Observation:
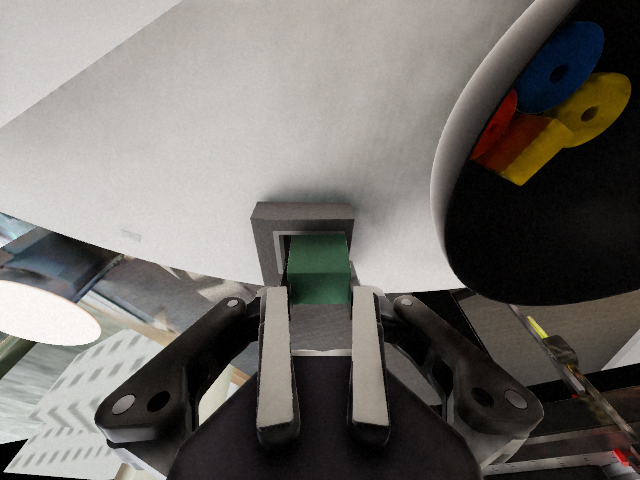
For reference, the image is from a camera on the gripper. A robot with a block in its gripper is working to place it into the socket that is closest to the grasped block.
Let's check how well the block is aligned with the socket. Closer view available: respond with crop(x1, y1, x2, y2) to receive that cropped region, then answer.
crop(240, 190, 400, 350)
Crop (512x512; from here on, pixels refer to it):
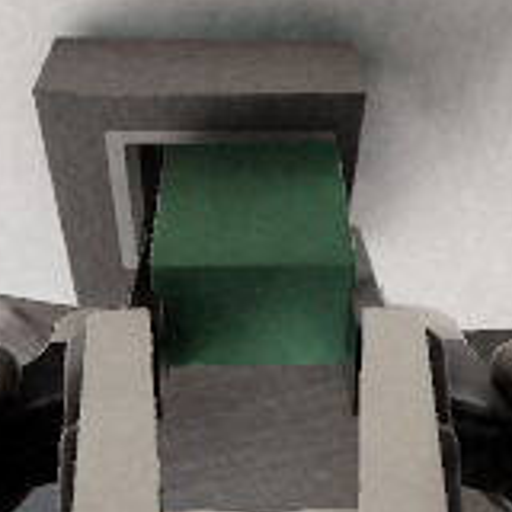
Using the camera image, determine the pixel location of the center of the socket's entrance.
(221, 205)
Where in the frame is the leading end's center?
(251, 193)
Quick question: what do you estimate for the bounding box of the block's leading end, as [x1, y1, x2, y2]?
[164, 138, 336, 241]
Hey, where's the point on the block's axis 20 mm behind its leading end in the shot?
(252, 257)
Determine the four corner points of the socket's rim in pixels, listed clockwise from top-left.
(123, 142), (318, 144), (307, 260), (137, 259)
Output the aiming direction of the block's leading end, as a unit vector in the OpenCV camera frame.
[-0.02, -0.64, 0.77]
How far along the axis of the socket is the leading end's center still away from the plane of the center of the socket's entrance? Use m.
0.001 m
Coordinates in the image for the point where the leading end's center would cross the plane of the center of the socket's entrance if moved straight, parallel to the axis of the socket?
(251, 190)
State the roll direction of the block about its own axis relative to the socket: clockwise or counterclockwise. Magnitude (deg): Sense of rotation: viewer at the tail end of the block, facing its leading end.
counterclockwise, 2 degrees
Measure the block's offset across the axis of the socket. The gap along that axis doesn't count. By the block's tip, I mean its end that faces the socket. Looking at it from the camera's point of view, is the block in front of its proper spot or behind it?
front
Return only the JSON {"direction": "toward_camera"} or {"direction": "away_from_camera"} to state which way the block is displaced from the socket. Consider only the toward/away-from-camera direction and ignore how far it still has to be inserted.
{"direction": "toward_camera"}
